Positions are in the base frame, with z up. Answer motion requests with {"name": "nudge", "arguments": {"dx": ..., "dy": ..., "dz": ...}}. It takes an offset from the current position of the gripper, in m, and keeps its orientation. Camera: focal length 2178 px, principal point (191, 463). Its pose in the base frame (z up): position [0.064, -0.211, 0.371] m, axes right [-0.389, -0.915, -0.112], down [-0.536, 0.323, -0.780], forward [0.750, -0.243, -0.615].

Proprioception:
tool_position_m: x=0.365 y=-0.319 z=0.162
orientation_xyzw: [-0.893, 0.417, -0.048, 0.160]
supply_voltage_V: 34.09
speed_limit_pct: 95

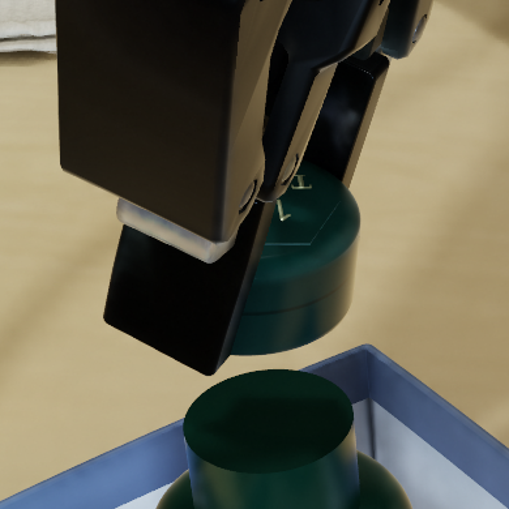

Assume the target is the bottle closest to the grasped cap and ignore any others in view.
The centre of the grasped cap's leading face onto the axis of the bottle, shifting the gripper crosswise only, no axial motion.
{"name": "nudge", "arguments": {"dx": -0.004, "dy": -0.001, "dz": 0.000}}
